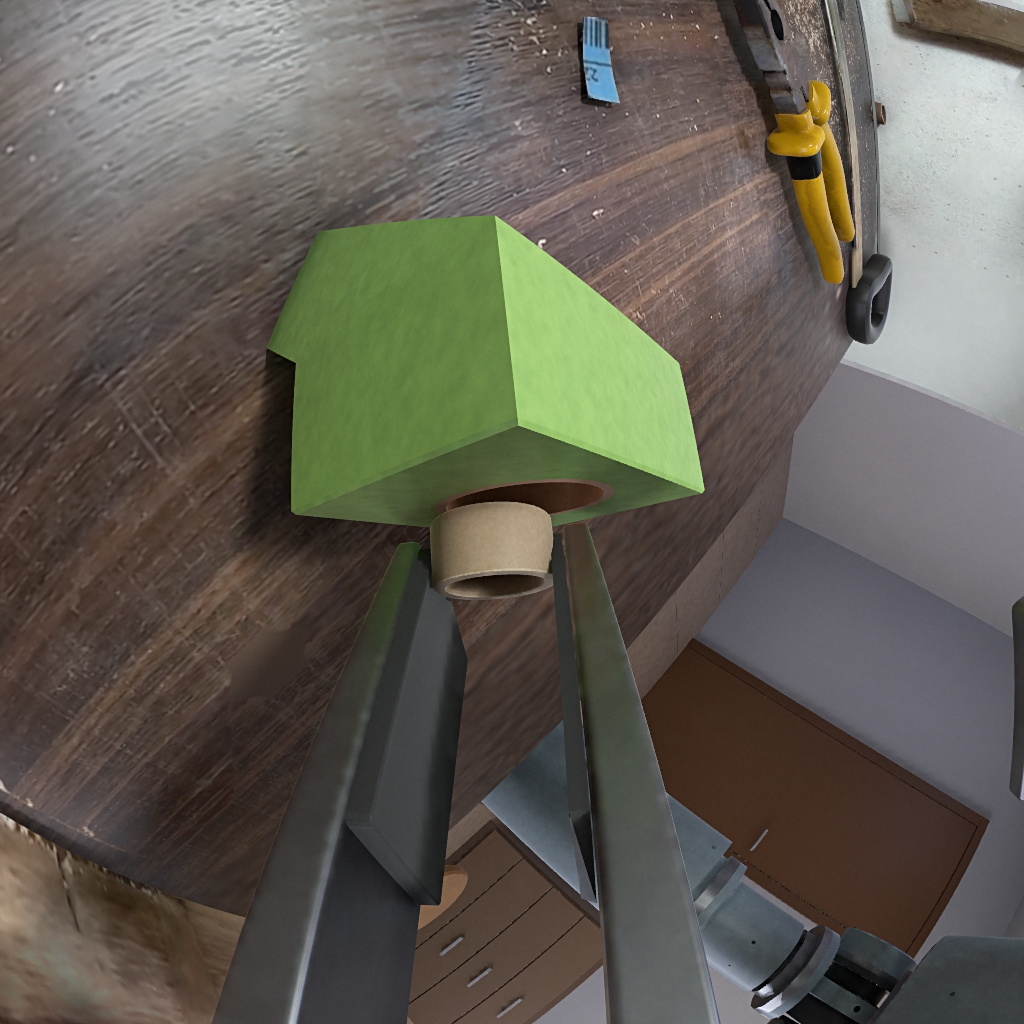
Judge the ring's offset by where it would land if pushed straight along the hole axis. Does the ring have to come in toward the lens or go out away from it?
in
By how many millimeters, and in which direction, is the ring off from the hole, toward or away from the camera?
3.9 mm away from the camera
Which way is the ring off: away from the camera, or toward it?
away
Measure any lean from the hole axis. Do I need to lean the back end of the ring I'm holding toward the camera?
No.
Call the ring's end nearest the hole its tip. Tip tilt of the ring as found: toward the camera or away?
As found, the tip is tilted 9.7° away from the camera.
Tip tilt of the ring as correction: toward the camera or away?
As correction, the tip should be tilted 9.7° toward the camera.
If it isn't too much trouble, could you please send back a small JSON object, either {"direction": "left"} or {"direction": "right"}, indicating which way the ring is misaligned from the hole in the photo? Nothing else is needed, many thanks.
{"direction": "left"}
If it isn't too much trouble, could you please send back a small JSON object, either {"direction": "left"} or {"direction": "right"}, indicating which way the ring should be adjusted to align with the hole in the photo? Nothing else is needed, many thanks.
{"direction": "right"}
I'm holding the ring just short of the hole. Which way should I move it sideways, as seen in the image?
Right.
